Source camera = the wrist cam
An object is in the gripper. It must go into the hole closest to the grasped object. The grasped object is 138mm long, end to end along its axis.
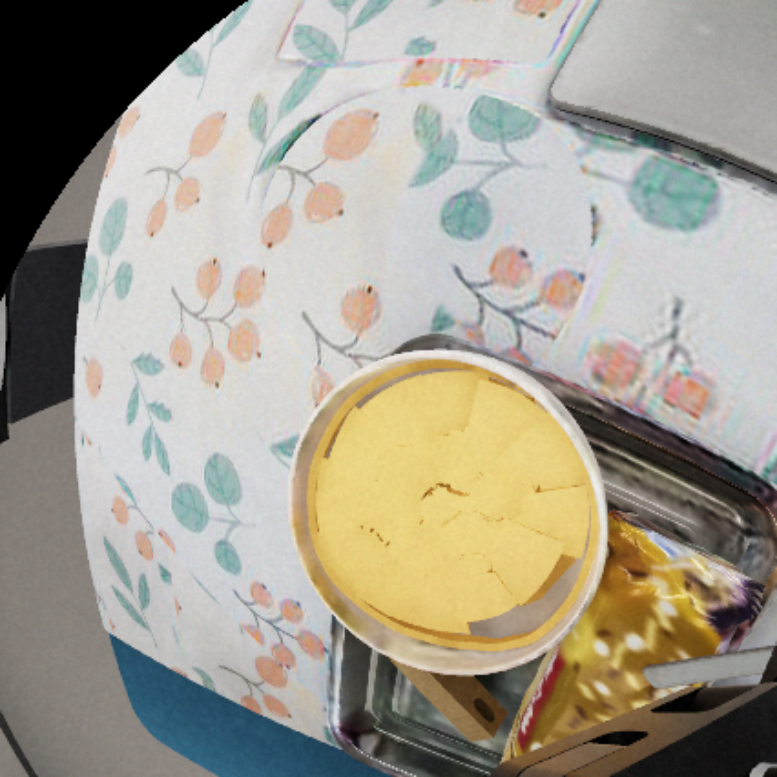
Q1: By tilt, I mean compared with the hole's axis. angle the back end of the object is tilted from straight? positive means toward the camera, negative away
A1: +7°
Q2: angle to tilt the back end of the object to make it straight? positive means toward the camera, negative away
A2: -7°
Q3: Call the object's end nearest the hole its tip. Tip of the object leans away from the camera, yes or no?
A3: Yes
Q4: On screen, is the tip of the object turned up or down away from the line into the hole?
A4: up
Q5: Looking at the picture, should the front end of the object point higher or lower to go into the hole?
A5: lower
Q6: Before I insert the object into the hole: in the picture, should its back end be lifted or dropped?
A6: Lifted
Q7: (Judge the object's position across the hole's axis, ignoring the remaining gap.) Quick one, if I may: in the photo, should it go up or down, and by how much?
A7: Up, 2 mm
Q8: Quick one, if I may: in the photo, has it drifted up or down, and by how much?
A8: Down, 2 mm
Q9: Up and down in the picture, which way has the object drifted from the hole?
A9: Down
